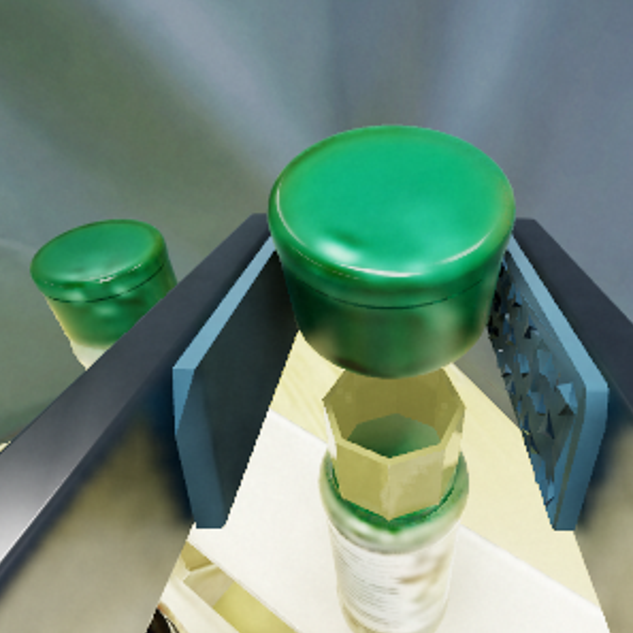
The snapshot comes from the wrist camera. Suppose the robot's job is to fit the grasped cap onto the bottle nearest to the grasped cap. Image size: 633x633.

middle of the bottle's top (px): [393, 403]
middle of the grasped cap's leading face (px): [391, 296]
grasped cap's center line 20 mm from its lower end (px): [390, 206]
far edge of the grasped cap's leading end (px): [391, 230]
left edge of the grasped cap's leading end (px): [293, 297]
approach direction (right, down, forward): [0.02, 0.75, 0.66]
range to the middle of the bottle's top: 10.4 cm
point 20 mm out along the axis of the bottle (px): [392, 329]
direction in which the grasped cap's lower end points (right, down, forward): [0.02, 0.62, 0.79]
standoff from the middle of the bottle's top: 24.4 mm
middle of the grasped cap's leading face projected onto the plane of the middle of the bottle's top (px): [392, 388]
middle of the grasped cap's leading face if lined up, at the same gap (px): [392, 310]
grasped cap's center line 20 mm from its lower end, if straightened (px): [390, 192]

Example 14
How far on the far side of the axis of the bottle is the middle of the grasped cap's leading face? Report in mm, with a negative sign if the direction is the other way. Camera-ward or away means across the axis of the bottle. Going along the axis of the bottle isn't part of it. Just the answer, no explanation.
3.8

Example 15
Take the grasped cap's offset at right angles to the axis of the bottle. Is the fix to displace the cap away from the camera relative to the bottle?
No

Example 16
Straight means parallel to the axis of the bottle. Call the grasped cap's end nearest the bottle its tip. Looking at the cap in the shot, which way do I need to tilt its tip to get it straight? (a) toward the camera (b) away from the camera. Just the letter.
a

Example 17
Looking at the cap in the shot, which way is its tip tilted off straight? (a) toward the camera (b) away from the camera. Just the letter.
b
